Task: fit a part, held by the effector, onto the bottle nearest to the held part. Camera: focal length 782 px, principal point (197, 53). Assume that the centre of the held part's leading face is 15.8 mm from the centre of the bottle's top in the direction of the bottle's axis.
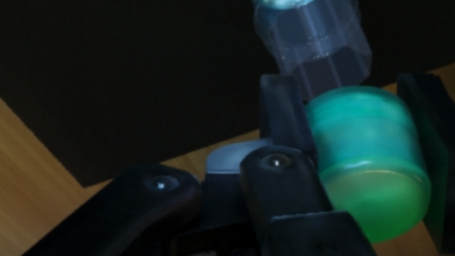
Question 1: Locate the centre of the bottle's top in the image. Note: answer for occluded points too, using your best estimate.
(328, 73)

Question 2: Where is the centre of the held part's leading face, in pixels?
(351, 130)

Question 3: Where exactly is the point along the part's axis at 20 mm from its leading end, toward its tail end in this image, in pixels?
(368, 205)

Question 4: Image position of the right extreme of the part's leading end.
(412, 113)

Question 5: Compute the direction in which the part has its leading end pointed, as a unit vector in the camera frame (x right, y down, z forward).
[-0.01, -0.63, 0.77]

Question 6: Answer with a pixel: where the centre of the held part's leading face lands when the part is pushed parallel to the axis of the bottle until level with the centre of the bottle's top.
(329, 73)

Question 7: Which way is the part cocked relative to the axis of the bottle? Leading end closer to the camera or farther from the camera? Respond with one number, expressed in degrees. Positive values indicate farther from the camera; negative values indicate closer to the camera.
12.2

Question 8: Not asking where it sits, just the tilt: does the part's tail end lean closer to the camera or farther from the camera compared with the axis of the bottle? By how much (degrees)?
closer, 12.2 degrees
